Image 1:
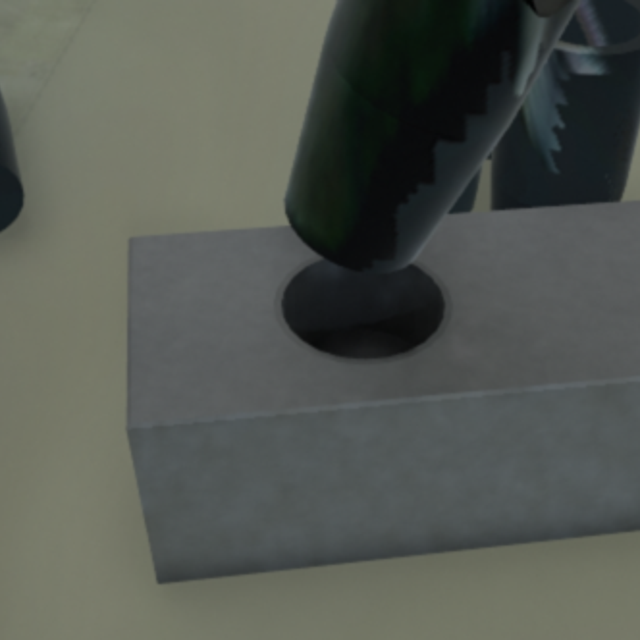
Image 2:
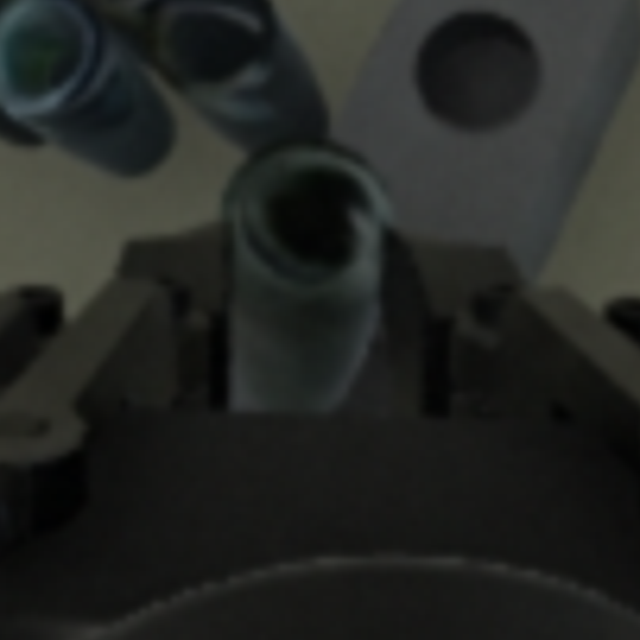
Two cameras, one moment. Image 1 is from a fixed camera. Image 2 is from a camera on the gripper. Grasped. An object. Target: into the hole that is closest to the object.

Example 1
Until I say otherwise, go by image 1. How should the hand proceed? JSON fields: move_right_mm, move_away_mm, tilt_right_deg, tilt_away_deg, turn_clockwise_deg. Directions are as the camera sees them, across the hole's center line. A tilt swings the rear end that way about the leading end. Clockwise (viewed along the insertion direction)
{"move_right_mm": 1.4, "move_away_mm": -1.3, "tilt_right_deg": -18, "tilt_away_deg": 6, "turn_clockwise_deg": 0}
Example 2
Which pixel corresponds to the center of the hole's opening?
(363, 303)
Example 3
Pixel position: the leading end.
(354, 219)
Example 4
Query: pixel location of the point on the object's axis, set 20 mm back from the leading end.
(411, 95)
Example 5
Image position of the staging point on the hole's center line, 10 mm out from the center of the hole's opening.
(364, 244)
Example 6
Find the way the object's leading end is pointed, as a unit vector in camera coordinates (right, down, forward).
[-0.34, 0.60, 0.73]
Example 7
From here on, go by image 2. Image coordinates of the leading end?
(295, 360)
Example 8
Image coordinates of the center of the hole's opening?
(325, 372)
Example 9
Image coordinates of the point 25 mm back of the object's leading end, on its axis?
(300, 297)
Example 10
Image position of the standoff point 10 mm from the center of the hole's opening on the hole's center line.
(311, 361)
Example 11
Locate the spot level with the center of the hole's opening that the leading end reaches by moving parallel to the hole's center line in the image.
(314, 374)
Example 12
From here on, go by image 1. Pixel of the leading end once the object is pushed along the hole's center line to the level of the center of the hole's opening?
(353, 296)
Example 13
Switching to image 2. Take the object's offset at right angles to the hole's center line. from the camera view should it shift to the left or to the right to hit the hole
to the right
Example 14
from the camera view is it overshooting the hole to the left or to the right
to the left
